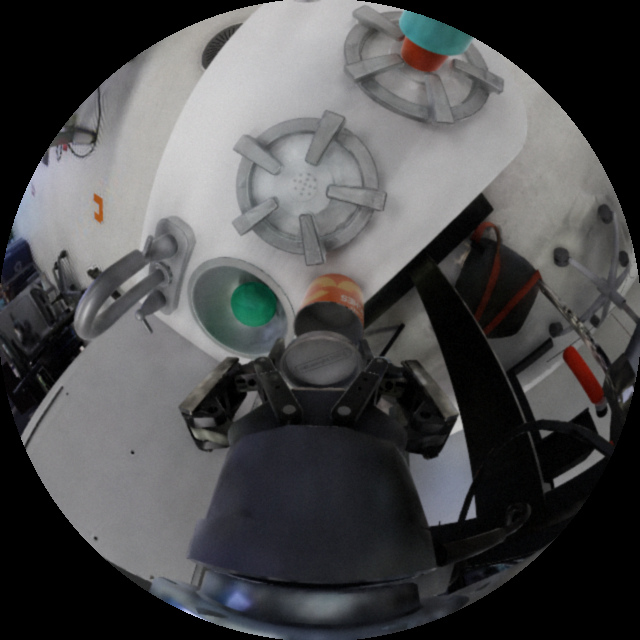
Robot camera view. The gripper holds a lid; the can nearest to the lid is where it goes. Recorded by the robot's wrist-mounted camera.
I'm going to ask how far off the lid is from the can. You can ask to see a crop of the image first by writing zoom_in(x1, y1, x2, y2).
zoom_in(250, 250, 390, 390)
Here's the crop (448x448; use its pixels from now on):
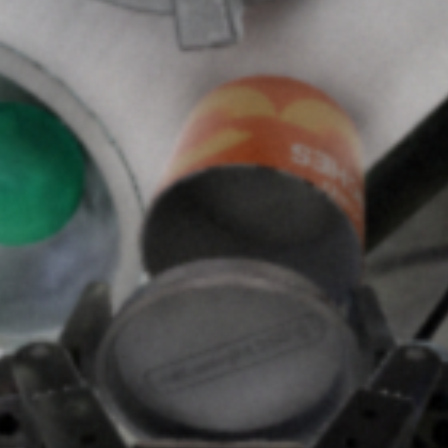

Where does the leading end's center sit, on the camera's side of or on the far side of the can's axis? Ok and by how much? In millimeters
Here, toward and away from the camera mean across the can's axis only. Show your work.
Leading end at (229, 354), can at (249, 259)
Gap along the axis ≈ 33.6 mm
Pushed straight in, it lands at (247, 269)
Its miss has a component of 9.6 px away from the camera
Scale that way ≈ 2.66 px/mm
Offset = 9.6 / 2.66 = 3.6 mm
Final answer: Far side, 3.6 mm

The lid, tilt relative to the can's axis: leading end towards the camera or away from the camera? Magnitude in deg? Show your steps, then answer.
Leading end at (229, 354)
10 mm back along its center line: (228, 383)
If it were straight, that would be at (222, 384)
The difference has a component of 2.2 px towards the camera
At about 2.62 px/mm, that's 2.2 / 2.62 = 0.8 mm
Its rear end leans asin(0.8 / 10) = 5° that way, so its leading end points away from the camera
Final answer: Away, 5°

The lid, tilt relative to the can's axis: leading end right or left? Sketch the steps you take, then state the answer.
Leading end at (229, 354)
10 mm back along its center line: (228, 383)
If it were straight, that would be at (222, 384)
The difference has a component of 6.0 px right
At about 4.15 px/mm, that's 6.0 / 4.15 = 1.4 mm
Its rear end leans asin(1.4 / 10) = 8° that way, so its leading end points left
Final answer: Left

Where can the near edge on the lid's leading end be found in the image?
(248, 259)

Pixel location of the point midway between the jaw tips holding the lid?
(232, 311)

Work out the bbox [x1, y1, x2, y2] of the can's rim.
[143, 166, 359, 337]

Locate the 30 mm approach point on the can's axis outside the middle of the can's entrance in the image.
(233, 335)

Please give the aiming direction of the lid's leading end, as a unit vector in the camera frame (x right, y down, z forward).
[0.01, -0.55, 0.84]
